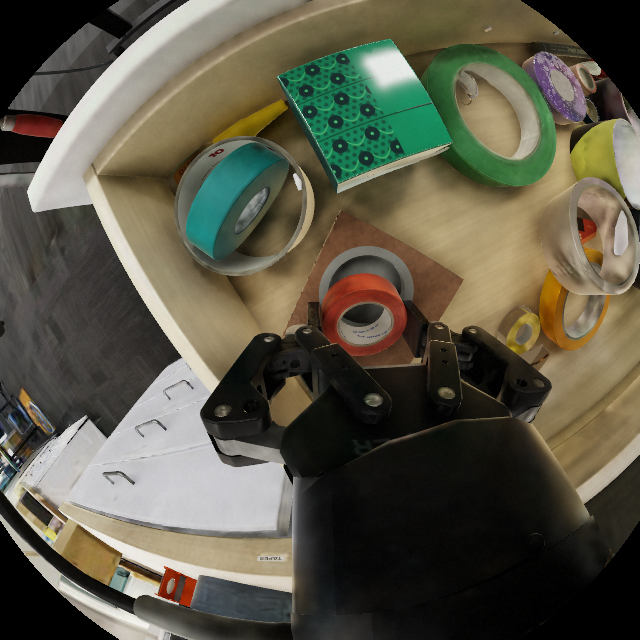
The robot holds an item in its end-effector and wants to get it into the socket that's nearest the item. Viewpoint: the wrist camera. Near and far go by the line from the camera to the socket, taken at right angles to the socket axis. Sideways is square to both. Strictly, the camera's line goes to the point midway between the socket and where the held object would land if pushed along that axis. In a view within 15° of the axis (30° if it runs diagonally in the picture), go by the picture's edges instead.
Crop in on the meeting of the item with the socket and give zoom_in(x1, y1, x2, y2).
zoom_in(290, 220, 450, 380)
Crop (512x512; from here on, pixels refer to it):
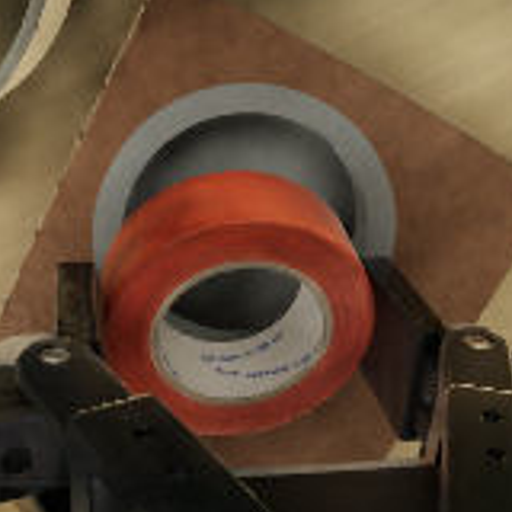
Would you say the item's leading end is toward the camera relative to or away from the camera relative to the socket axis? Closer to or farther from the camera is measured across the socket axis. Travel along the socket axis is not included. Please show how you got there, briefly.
Leading end at [227, 281], socket at [247, 237]
Gap along the axis ≈ 8.0 mm
Pushed straight in, it lands at [223, 268]
Its miss has a component of 21.8 px away from the camera
Scale that way ≈ 4.31 px/mm
Offset = 21.8 / 4.31 = 5.1 mm
Answer: Away
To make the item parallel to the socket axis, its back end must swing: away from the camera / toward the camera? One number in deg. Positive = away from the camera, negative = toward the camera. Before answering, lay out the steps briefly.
If it were straight, the item would be seen about 22° from end-on
It's seen about 37° from end-on
Its back end leans 37 - 22 = 15° away from the camera, so its leading end points toward the camera
Answer: -15
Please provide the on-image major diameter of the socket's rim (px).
250
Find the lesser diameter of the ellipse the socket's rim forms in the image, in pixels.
235
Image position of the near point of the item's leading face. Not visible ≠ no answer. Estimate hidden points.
[188, 176]
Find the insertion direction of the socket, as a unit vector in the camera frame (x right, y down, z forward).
[0.04, -0.41, 0.91]
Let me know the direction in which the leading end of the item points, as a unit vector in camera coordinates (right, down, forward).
[-0.02, -0.61, 0.79]
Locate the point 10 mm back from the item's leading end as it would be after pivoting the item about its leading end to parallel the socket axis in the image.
[232, 300]
